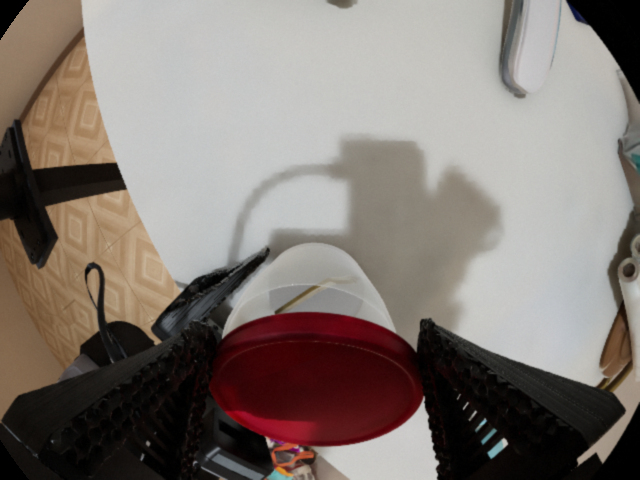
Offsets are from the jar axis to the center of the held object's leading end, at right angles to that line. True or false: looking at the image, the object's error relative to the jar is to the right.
True
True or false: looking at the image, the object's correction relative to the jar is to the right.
False
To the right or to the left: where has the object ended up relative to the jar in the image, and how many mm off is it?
To the right, 4.1 mm
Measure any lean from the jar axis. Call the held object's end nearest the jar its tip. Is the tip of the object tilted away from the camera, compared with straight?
No
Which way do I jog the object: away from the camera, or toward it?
toward
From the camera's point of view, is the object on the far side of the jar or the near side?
The far side
